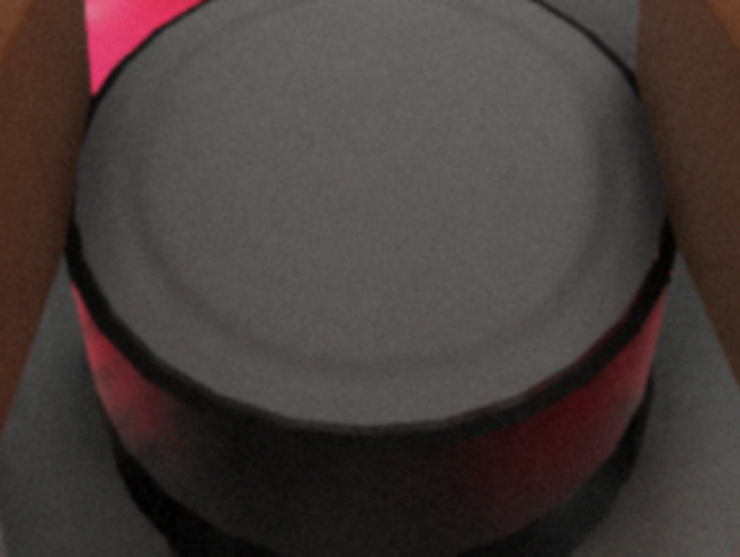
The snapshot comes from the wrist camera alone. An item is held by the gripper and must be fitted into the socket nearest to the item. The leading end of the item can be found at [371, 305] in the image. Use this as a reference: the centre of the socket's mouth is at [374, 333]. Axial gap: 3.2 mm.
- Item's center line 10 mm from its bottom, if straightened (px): [371, 214]
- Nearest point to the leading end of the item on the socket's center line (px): [374, 307]
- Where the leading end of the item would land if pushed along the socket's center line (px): [371, 331]
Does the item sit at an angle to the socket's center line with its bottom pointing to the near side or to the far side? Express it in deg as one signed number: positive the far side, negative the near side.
-4
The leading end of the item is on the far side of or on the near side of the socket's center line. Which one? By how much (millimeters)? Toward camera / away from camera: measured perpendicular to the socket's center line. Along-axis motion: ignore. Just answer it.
0 mm
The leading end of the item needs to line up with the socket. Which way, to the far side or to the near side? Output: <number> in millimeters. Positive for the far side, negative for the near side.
0
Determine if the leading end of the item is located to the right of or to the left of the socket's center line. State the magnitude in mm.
0 mm
